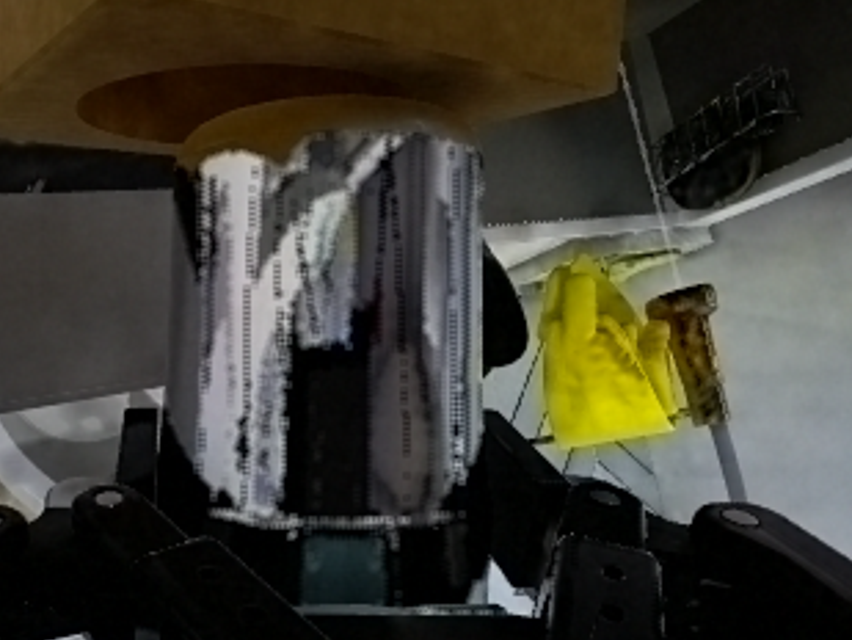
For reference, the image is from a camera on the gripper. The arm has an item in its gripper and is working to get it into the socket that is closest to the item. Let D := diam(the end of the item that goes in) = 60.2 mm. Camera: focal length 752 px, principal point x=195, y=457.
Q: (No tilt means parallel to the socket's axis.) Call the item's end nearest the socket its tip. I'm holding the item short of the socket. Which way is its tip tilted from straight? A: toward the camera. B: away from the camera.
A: B
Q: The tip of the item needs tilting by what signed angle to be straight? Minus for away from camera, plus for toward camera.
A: +4°
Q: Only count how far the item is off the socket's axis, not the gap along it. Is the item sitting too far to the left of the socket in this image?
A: No
